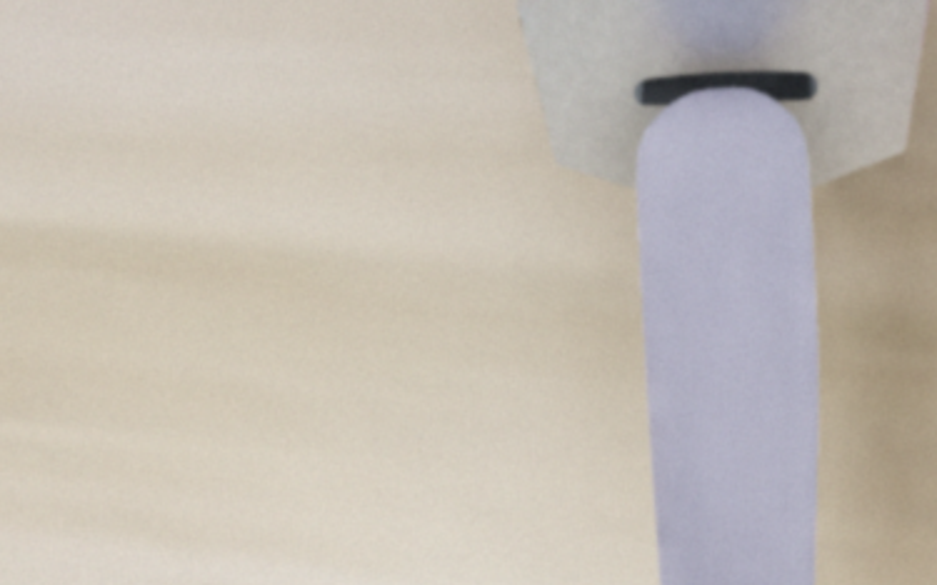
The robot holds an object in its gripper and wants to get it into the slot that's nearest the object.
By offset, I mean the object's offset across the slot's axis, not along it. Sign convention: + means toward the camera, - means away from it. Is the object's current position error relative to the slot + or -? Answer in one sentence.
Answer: The error is +.
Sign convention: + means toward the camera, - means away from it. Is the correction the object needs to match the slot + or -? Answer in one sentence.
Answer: The correction is -.
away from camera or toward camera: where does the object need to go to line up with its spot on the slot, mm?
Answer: away from camera, 2.5 mm
